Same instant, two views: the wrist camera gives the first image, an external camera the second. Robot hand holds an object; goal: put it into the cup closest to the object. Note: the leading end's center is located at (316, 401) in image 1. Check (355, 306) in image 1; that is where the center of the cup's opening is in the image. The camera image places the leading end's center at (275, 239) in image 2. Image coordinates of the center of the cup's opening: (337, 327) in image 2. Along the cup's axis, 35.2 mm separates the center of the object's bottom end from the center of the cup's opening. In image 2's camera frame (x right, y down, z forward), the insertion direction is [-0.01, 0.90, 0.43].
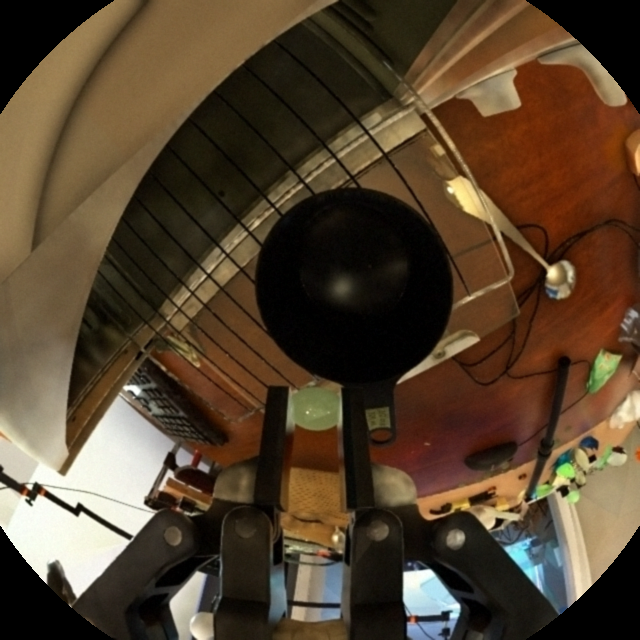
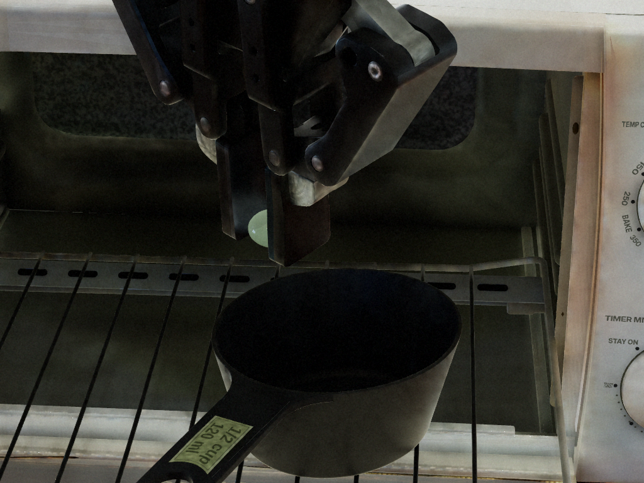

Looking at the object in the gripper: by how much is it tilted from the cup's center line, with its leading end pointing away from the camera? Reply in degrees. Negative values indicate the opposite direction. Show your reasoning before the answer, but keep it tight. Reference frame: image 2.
If it were straight, the object would be seen about 64° from end-on
It's seen about 62° from end-on
Its rear end leans 64 - 62 = 2° closer to the camera, so its leading end points farther from the camera
Answer: 2
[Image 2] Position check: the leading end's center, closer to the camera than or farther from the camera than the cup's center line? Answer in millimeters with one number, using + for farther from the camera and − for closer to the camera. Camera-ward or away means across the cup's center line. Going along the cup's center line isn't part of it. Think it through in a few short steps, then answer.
Image 2: leading end at (275, 239), cup at (337, 327)
Image 1: leading end at (316, 401), cup at (355, 306)
Let g be the gap along the axis, d the offset away from image 2's camera, and s the offset to the right in image 2
s ≈ -20.9 mm
In image 2 it looks 28.8 mm out along the axis: 0.88 g + 0.48 d + 0.01 s = 28.8
In image 1 it looks 31.7 mm out along the axis: 0.51 g - 0.68 d - 0.53 s = 31.7
Solving: g = 35.1 mm, d = -4.0 mm
Answer: -4.0
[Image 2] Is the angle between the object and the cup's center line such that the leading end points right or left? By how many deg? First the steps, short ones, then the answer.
Leading end at (275, 239)
10 mm back along its center line: (277, 212)
If it were straight, that would be at (275, 211)
The difference has a component of 2.3 px right
At about 3.06 px/mm, that's 2.3 / 3.06 = 0.8 mm
Its rear end leans asin(0.8 / 10) = 5° that way, so its leading end points left
Answer: left, 5°
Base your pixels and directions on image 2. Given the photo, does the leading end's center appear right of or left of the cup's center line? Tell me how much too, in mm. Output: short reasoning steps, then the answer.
Leading end at (275, 239), cup at (337, 327)
Gap along the axis ≈ 35.2 mm
Pushed straight in, it lands at (276, 332)
Its miss has a component of 61.7 px left
Scale that way ≈ 2.95 px/mm
Offset = 61.7 / 2.95 = 20.9 mm
Answer: left, 20.9 mm
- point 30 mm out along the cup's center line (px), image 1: (357, 355)
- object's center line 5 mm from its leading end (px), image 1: (316, 412)
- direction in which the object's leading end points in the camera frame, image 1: [0.01, -0.54, 0.84]
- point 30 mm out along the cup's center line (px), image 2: (338, 247)
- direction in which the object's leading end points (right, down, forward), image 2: [-0.08, 0.88, 0.47]
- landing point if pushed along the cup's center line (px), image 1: (324, 338)
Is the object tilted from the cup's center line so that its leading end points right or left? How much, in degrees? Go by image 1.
left, 5°
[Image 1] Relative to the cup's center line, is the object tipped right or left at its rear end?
right
